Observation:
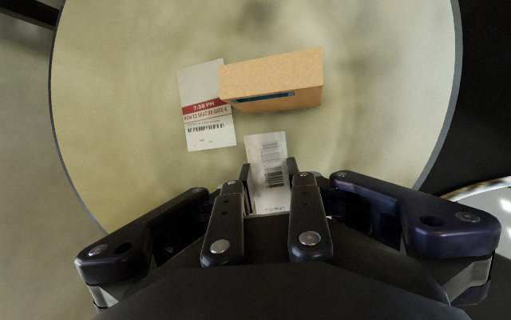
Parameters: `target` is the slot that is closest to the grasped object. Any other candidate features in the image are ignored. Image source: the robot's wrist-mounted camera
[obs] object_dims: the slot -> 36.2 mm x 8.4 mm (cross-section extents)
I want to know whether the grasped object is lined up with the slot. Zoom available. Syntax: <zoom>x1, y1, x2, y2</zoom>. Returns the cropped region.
<zoom>160, 40, 380, 260</zoom>
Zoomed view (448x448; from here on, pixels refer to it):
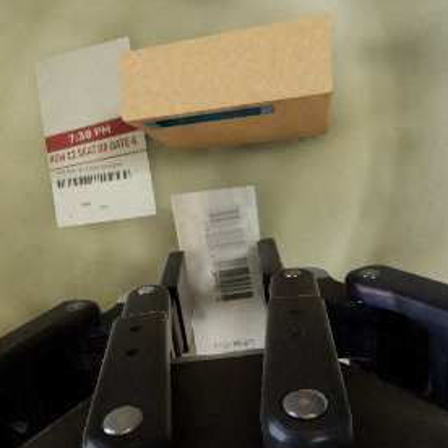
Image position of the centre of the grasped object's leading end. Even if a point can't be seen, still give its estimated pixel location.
[212, 189]
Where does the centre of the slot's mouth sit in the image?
[207, 117]
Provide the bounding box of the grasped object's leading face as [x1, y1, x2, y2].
[170, 184, 254, 194]
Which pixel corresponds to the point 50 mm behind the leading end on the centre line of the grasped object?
[228, 322]
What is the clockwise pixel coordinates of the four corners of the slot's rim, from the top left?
[153, 121], [260, 106], [263, 113], [162, 127]
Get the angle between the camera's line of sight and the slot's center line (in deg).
75 degrees
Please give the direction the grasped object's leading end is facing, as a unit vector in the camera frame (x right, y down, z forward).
[-0.13, -0.98, -0.12]
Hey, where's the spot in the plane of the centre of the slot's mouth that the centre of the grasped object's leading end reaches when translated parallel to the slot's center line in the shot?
[208, 125]
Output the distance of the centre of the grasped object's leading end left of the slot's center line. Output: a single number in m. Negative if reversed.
0.000
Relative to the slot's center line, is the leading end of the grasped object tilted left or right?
left
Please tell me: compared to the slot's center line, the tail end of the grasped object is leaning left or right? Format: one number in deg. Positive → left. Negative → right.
-4
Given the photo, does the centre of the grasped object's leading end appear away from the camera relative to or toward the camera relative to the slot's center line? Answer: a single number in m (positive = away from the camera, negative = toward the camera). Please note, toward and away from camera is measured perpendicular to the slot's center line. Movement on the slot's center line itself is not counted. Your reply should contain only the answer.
+0.010
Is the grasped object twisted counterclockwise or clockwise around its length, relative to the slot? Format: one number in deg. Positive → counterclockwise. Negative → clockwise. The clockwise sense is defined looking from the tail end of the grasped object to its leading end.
-10
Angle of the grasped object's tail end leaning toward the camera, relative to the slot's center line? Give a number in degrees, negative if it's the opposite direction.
-6
